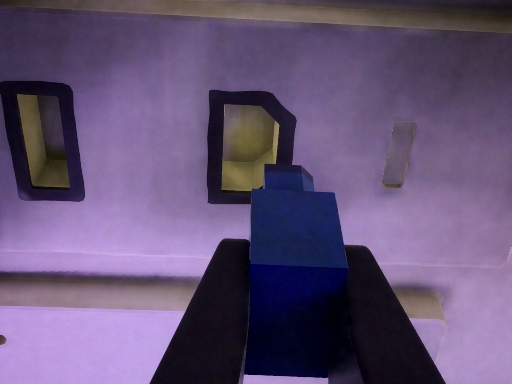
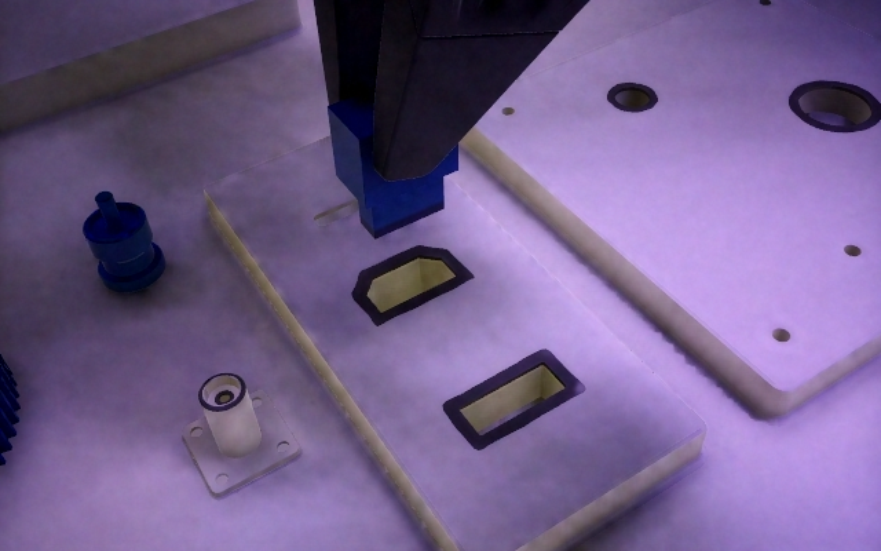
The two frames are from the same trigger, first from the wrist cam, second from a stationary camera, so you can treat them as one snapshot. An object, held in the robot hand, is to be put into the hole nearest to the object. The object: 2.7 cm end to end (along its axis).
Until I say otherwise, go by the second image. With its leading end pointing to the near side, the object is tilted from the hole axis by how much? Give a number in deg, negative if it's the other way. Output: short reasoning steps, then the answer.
If it were straight, the object would be seen about 49° from end-on
It's seen about 48° from end-on
Its rear end leans 49 - 48 = 1° to the near side, so its leading end points to the far side
=> -1
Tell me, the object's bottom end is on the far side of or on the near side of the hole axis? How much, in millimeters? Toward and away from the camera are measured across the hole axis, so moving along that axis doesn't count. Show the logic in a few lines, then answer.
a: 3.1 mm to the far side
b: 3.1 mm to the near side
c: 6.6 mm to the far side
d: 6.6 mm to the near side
The second image: leading end at (400, 212), hole at (407, 279)
The first image: leading end at (285, 206), hole at (250, 151)
Let g be the gap along the axis, d the offset away from the second image's camera, and s the offset to the right in the second image
s ≈ -0.1 mm
In the second image it looks 13.7 mm out along the axis: 0.7 g + 0.71 d = 13.7
In the first image it looks 5.7 mm across the axis (right is positive): 0.86 d - 0.51 s = 5.7
Solving: g = 12.9 mm, d = 6.6 mm
=> c
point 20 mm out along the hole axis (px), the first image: (251, 216)
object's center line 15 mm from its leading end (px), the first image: (288, 266)
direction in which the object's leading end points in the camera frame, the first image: [0.01, -0.57, 0.82]
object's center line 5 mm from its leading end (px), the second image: (398, 193)
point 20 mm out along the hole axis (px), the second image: (400, 207)
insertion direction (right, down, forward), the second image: [0.05, 0.70, 0.71]
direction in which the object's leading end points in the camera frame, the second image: [0.02, 0.70, 0.72]
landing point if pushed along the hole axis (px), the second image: (405, 257)
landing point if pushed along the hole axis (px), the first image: (281, 166)
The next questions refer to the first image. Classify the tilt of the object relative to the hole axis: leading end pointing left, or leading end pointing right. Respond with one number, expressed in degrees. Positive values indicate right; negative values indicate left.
1
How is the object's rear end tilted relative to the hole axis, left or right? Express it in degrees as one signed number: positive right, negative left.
-1
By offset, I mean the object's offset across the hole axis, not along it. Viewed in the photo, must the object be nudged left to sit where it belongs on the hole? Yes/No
Yes
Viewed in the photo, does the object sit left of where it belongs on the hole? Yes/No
No
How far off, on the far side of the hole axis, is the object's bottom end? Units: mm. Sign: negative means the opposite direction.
3.5
